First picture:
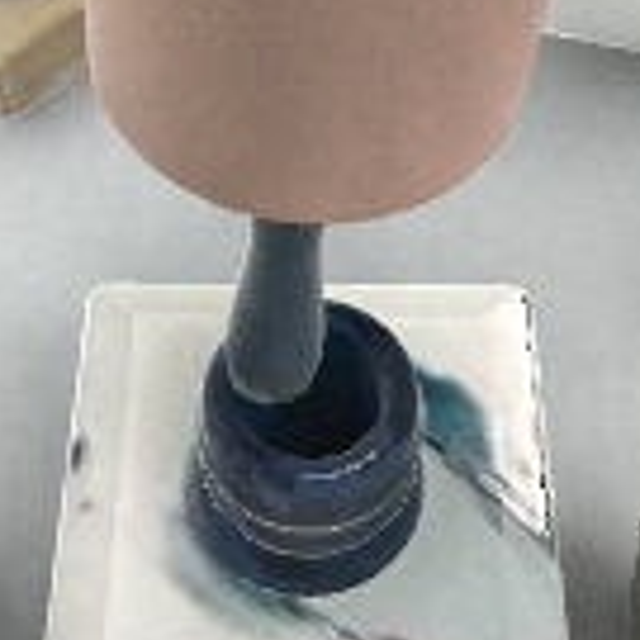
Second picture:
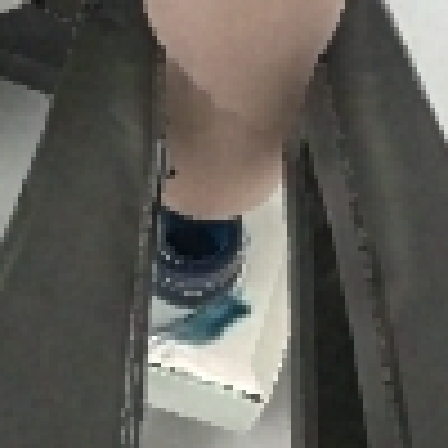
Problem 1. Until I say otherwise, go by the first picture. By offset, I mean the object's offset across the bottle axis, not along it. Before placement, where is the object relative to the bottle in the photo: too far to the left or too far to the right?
It's too far to the left.
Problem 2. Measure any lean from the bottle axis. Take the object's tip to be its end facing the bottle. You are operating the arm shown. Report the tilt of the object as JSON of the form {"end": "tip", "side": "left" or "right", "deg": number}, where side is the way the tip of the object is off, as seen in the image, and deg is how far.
{"end": "tip", "side": "left", "deg": 4}
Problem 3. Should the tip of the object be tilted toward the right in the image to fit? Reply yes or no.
yes
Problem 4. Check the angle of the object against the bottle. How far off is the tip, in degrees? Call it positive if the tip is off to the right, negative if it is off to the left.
-4°
